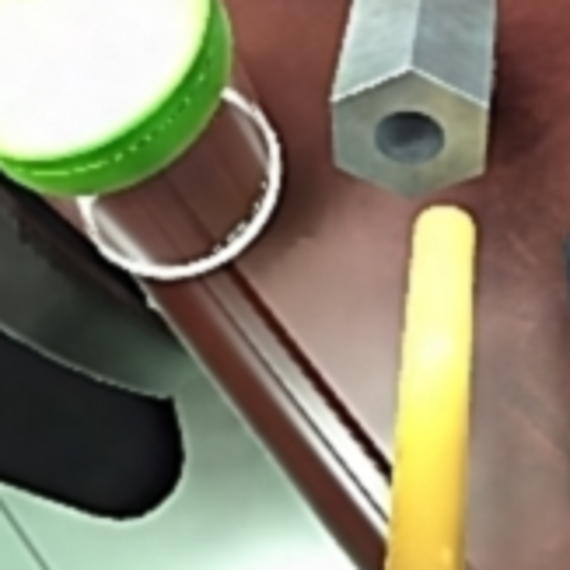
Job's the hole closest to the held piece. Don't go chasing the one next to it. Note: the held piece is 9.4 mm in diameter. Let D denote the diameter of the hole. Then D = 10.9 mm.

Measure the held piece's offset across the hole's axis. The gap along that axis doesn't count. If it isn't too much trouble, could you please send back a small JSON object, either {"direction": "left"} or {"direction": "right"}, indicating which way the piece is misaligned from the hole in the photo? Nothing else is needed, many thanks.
{"direction": "right"}

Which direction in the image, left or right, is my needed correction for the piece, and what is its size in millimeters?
Left, 7 mm

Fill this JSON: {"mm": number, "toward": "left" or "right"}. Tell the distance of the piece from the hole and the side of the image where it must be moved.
{"mm": 7, "toward": "left"}

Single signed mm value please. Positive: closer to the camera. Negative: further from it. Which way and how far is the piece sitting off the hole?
-14

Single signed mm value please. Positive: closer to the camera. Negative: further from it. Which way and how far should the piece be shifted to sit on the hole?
14

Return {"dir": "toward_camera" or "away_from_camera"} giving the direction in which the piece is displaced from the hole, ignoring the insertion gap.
{"dir": "away_from_camera"}

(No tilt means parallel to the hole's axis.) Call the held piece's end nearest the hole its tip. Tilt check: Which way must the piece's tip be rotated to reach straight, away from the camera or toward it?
The tip must be rotated 9° toward the camera.

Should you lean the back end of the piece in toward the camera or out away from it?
away

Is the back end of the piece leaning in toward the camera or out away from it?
toward
